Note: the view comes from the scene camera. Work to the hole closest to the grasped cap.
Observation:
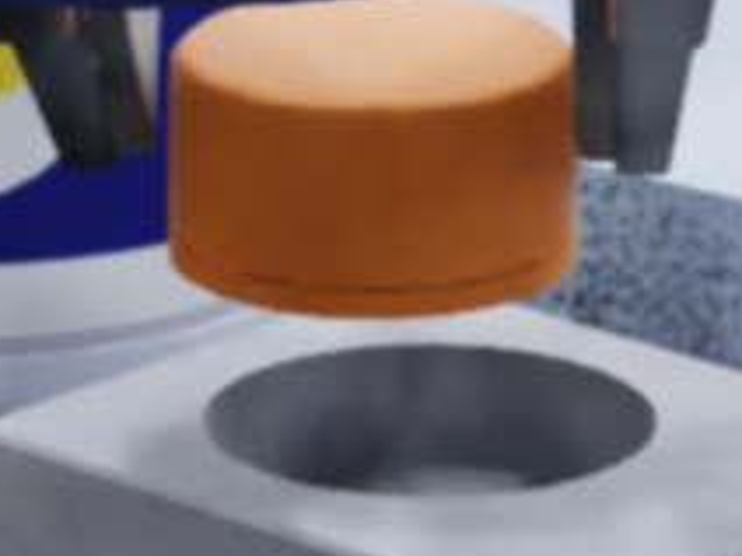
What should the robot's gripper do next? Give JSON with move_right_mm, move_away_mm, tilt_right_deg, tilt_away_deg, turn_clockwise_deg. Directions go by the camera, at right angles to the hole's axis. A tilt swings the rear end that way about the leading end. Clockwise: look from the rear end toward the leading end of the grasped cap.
{"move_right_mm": 4.6, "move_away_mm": -2.0, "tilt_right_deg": 0, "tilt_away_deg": 0, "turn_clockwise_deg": 0}
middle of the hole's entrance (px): (429, 418)
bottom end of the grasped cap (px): (372, 258)
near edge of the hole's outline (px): (430, 497)
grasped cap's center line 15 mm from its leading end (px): (373, 77)
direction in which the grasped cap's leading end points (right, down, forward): [0.00, 0.94, 0.33]
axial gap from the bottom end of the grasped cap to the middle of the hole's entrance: 12.8 mm
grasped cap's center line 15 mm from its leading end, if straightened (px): (372, 77)
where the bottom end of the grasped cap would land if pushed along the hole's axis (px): (372, 409)
